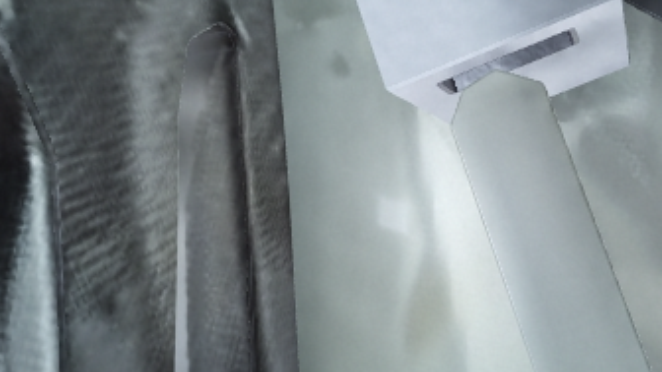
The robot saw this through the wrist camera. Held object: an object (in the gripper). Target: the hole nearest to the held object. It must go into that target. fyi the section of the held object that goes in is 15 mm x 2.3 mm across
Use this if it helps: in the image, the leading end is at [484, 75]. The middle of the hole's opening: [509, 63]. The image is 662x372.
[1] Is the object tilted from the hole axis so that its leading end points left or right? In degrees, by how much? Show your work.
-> Leading end at [484, 75]
30 mm back along its center line: [552, 270]
If it were straight, that would be at [553, 270]
The difference has a component of 0.6 px left
At about 7.12 px/mm, that's 0.6 / 7.12 = 0.1 mm
Its rear end leans asin(0.1 / 30) = 0° that way
Final answer: 0 degrees
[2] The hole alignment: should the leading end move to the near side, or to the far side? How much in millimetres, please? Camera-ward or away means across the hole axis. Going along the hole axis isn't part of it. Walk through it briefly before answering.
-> Leading end at [484, 75], hole at [509, 63]
Gap along the axis ≈ 1.7 mm
Pushed straight in, it lands at [480, 65]
Its miss has a component of 7.8 px to the near side
Scale that way ≈ 2.03 px/mm
Offset = 7.8 / 2.03 = 3.8 mm
Final answer: 3.8 mm to the far side
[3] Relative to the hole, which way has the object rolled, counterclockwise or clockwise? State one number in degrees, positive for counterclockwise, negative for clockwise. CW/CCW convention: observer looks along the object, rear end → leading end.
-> -1
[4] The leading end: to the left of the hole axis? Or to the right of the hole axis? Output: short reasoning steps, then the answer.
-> Leading end at [484, 75], hole at [509, 63]
Gap along the axis ≈ 1.7 mm
Pushed straight in, it lands at [480, 65]
Its miss has a component of 27.3 px left
Scale that way ≈ 6.71 px/mm
Offset = 27.3 / 6.71 = 4.1 mm
Final answer: left
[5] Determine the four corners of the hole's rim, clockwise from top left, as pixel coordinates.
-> [440, 82], [569, 29], [575, 44], [454, 93]
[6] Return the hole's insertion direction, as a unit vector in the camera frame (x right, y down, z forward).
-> [-0.33, -0.94, 0.12]
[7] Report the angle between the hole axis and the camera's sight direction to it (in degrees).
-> 73
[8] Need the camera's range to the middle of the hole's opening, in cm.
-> 10.6 cm
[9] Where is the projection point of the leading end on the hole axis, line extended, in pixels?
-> [512, 73]
